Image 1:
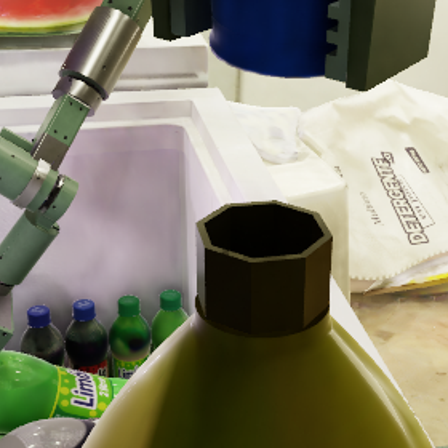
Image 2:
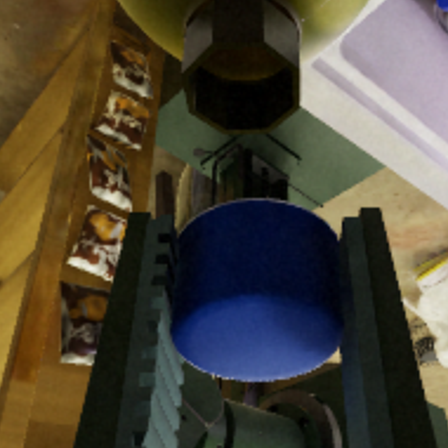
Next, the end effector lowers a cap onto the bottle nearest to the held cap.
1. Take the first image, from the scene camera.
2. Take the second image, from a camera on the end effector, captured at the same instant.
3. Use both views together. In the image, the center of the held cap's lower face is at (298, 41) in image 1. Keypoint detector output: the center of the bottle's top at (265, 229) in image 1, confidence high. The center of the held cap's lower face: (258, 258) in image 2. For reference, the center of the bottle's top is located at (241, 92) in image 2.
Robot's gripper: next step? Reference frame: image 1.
Swing the cap's back end 3 deg right and 6 deg away from the camera, pivoting on its leading end. Shift the cap 5 mm left and 13 mm towards the camera. Then slide it straight on.

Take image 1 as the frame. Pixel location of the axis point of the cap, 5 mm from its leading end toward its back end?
(297, 14)

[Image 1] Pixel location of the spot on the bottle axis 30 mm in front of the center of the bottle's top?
(267, 71)

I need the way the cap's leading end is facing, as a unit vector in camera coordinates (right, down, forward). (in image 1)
[-0.04, 0.82, 0.57]

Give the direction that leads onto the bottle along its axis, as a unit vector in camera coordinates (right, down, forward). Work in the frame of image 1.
[-0.08, 0.88, 0.48]

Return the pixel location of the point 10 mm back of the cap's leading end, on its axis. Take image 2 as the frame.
(258, 301)

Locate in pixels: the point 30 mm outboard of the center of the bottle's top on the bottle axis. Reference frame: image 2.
(241, 207)

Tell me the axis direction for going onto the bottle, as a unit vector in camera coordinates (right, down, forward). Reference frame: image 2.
[-0.05, -0.80, 0.59]

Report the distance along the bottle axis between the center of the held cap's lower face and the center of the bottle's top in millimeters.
32 mm

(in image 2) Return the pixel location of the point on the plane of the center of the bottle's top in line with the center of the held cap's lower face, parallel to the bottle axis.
(255, 139)

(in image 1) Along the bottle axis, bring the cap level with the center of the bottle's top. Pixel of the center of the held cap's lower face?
(293, 200)

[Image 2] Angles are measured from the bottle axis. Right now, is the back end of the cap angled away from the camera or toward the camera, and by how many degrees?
Toward the camera, 6 degrees

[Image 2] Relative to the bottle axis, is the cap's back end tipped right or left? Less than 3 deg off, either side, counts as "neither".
neither
